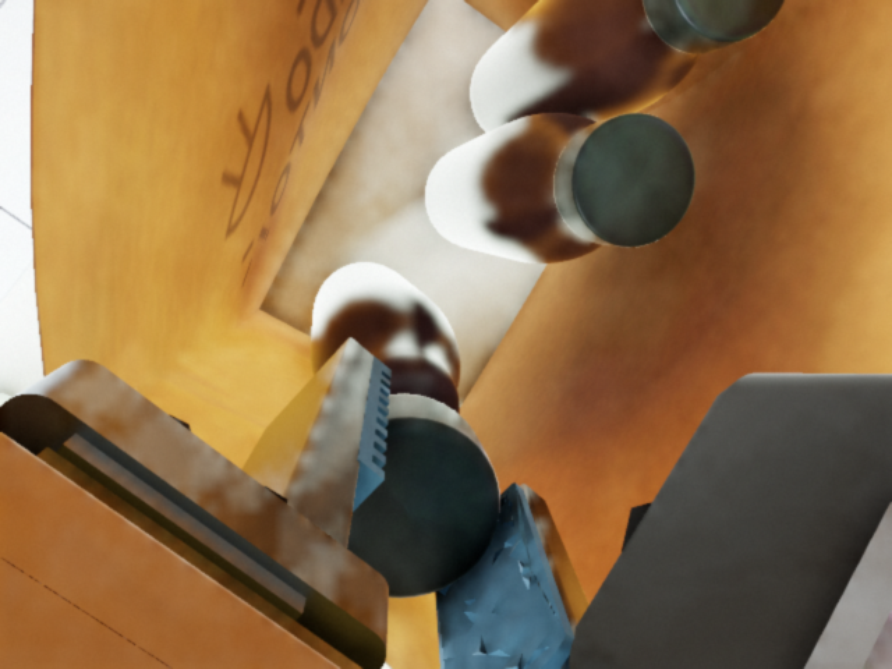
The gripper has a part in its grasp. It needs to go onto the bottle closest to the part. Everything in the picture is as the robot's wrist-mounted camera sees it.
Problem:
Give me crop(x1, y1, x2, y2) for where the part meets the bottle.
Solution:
crop(260, 310, 540, 590)
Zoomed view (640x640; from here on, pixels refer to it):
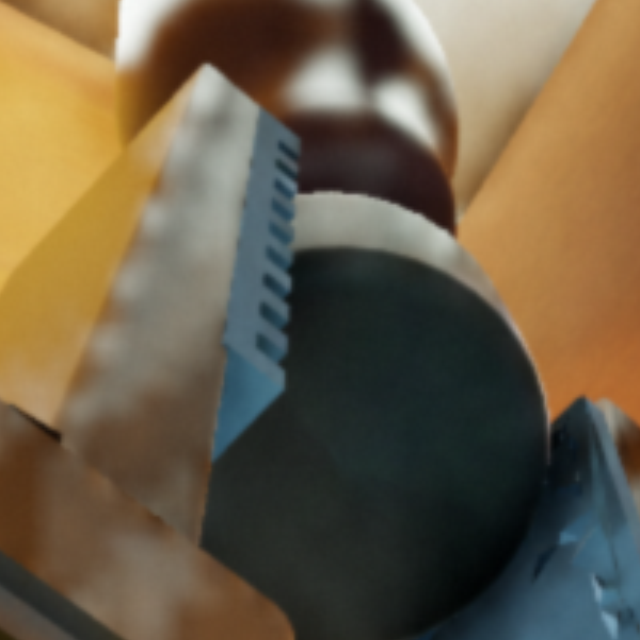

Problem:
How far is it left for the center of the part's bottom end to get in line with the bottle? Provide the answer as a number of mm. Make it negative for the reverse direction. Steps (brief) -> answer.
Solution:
Leading end at [321, 379], bottle at [345, 244]
Gap along the axis ≈ 38.4 mm
Pushed straight on, it lands at [277, 239]
Its miss has a component of 61.1 px left
Scale that way ≈ 9.63 px/mm
Offset = 61.1 / 9.63 = 6.3 mm
Answer: -6.3

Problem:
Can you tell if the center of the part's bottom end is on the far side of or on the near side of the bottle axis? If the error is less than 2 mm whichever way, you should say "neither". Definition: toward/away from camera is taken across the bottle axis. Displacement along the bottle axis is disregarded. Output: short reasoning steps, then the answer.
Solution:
Leading end at [321, 379], bottle at [345, 244]
Gap along the axis ≈ 38.4 mm
Pushed straight on, it lands at [277, 239]
Its miss has a component of 29.0 px to the near side
Scale that way ≈ 9.08 px/mm
Offset = 29.0 / 9.08 = 3.2 mm
Answer: Near side
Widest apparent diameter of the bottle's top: 203 px
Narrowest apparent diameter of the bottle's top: 189 px
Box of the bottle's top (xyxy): [244, 146, 443, 339]
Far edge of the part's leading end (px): [386, 546]
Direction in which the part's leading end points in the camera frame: [-0.13, -0.20, 0.97]
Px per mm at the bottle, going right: 9.6
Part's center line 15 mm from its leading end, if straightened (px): [346, 460]
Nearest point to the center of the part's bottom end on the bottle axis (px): [408, 384]
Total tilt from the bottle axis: 3°
